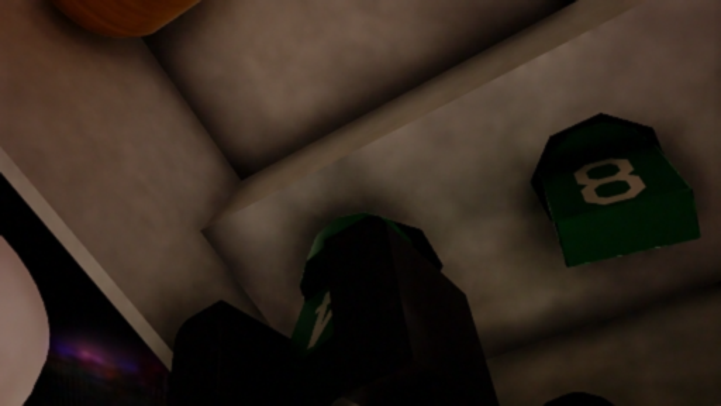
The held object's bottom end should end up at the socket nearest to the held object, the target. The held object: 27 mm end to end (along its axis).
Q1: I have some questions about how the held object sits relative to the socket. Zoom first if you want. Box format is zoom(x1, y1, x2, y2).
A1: zoom(280, 80, 580, 380)
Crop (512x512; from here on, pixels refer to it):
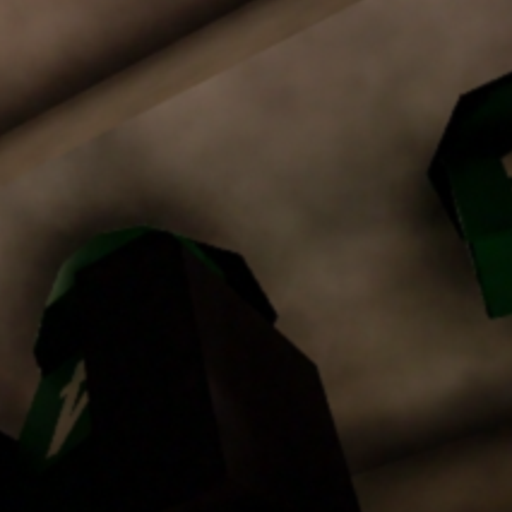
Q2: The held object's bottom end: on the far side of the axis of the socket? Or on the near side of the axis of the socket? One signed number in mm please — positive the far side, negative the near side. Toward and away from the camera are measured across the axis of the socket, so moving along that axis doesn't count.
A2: -3.8
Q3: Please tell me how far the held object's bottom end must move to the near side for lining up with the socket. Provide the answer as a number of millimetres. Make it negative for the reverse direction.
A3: -3.8
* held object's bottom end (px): (145, 294)
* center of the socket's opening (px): (178, 318)
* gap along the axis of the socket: 3.3 mm
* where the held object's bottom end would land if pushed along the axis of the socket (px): (150, 276)
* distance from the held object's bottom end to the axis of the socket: 5.2 mm
